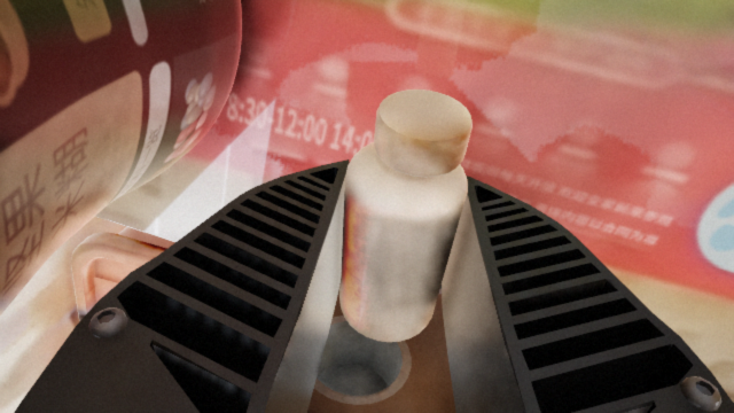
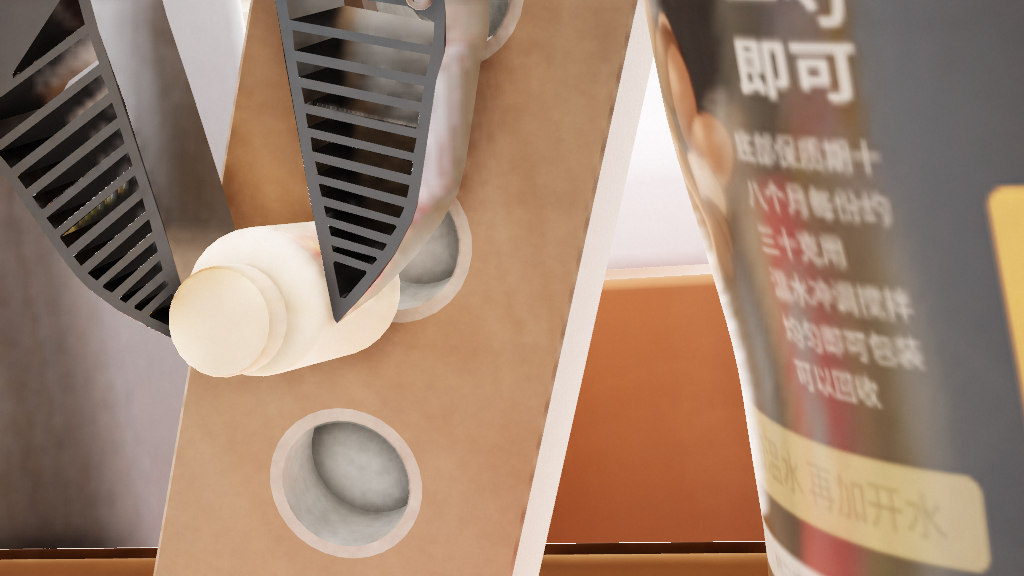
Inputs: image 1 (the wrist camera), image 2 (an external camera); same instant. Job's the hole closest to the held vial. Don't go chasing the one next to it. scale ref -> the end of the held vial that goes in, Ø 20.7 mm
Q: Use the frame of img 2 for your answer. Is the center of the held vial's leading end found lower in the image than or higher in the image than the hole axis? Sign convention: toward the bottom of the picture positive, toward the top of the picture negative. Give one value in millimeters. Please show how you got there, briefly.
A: Leading end at (338, 287), hole at (392, 242)
Gap along the axis ≈ 14.8 mm
Pushed straight in, it lands at (365, 263)
Its miss has a component of 22.0 px toward the bottom of the picture
Scale that way ≈ 6.15 px/mm
Offset = 22.0 / 6.15 = 3.6 mm
Answer: +3.6
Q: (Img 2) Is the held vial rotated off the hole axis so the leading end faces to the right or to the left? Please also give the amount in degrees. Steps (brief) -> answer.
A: Leading end at (338, 287)
30 mm back along its center line: (271, 301)
If it were straight, that would be at (278, 341)
The difference has a component of 6.9 px to the left
At about 6.82 px/mm, that's 6.9 / 6.82 = 1.0 mm
Its back end leans asin(1.0 / 30) = 2° that way, so its leading end points to the right
Answer: Right, 2°
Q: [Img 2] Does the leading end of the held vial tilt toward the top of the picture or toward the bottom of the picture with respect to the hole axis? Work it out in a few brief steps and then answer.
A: Leading end at (338, 287)
30 mm back along its center line: (271, 301)
If it were straight, that would be at (278, 341)
The difference has a component of 38.8 px toward the top of the picture
At about 6.85 px/mm, that's 38.8 / 6.85 = 5.7 mm
Its back end leans asin(5.7 / 30) = 11° that way, so its leading end points toward the bottom of the picture
Answer: Down
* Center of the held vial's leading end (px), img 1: (386, 304)
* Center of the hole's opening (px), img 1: (355, 355)
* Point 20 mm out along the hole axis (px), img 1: (364, 290)
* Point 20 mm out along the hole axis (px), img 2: (356, 274)
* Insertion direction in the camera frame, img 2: [0.22, -0.25, 0.94]
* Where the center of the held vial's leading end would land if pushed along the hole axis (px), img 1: (378, 350)
